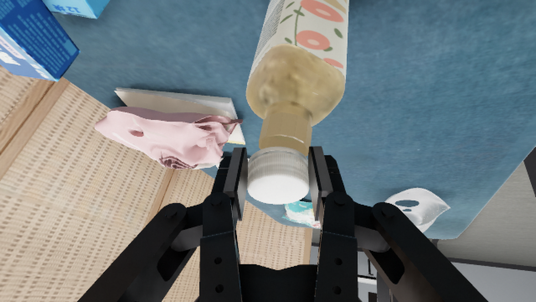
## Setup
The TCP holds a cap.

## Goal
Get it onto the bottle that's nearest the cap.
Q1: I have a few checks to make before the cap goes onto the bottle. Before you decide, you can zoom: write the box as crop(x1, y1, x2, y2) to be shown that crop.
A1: crop(230, 120, 340, 230)
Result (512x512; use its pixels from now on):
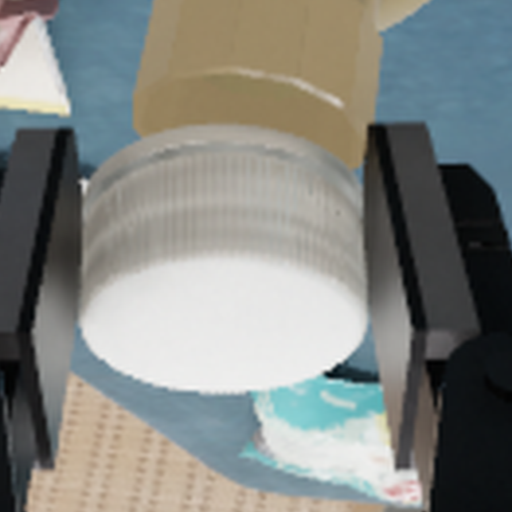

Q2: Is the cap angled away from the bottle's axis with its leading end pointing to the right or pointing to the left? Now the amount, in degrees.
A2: left, 8.5°

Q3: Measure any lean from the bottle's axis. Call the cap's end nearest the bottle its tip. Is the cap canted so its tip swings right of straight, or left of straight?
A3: Left

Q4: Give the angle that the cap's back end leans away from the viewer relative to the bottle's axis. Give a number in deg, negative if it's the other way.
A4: -10.2

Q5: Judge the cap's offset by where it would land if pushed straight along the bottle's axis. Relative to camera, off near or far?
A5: Far

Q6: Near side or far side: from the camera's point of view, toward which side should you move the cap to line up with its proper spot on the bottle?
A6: Near side
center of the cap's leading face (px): (221, 210)
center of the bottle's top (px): (248, 132)
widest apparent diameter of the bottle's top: 240 px
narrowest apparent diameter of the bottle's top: 115 px
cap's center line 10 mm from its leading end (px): (222, 273)
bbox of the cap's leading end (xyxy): [82, 122, 363, 281]
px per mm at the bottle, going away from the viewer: 3.6
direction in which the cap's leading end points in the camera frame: [0.02, -0.79, 0.61]
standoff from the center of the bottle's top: 8.6 mm
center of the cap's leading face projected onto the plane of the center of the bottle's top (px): (231, 154)
